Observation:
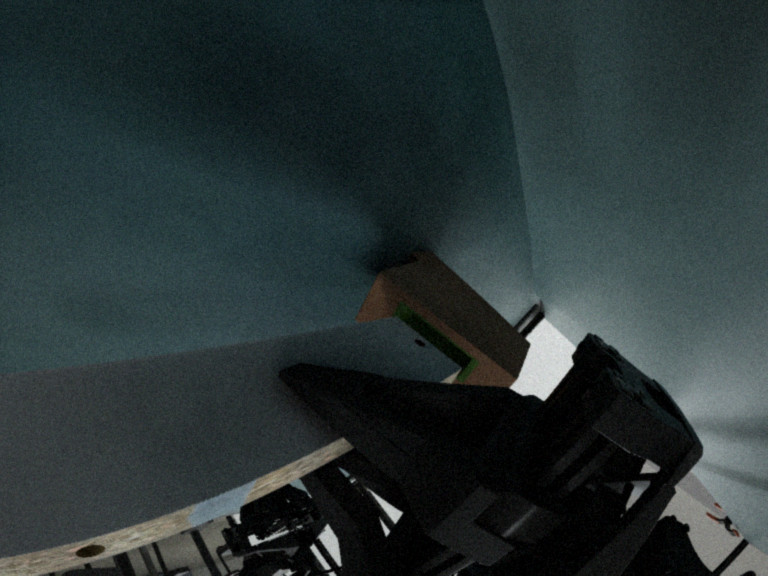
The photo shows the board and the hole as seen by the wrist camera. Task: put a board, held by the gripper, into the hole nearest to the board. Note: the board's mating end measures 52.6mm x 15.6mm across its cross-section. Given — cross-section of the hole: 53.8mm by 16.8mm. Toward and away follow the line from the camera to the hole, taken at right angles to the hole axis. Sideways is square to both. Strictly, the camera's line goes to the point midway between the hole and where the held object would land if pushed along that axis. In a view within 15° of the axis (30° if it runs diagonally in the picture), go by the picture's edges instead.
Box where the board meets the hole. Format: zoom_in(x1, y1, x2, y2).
zoom_in(100, 116, 560, 576)
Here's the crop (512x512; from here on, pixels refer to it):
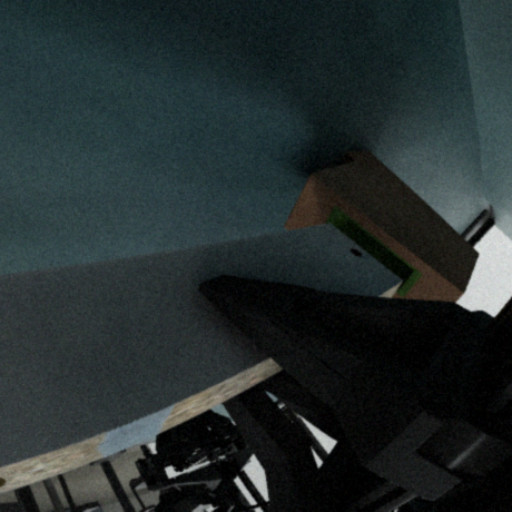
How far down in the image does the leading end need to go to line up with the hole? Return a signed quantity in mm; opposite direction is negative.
0
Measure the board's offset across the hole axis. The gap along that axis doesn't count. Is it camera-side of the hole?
No.
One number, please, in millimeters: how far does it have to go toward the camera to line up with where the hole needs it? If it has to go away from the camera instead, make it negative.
+2 mm
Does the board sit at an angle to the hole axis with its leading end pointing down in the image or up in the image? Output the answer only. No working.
Down
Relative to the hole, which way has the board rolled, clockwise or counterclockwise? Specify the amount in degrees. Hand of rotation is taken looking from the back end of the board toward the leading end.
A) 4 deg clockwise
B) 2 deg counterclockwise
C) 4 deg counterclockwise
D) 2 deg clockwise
C
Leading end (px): [358, 261]
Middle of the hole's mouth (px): [369, 251]
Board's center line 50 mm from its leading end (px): [302, 283]
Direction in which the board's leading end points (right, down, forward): [0.58, -0.03, 0.82]
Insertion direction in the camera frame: [0.51, -0.19, 0.84]
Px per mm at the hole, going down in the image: 1.7
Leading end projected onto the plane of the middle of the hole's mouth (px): [368, 253]
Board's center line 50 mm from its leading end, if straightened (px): [310, 300]
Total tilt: 10 deg
